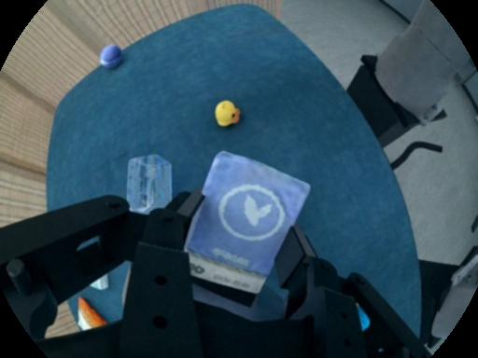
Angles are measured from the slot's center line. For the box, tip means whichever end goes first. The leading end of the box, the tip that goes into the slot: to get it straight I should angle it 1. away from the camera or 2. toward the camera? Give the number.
2
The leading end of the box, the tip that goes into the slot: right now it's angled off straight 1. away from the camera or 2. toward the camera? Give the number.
1
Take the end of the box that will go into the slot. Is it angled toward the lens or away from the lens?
Away from the lens
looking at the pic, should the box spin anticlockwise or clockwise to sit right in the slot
clockwise
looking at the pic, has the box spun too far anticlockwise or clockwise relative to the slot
anticlockwise
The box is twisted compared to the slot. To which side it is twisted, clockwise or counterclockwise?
Counterclockwise
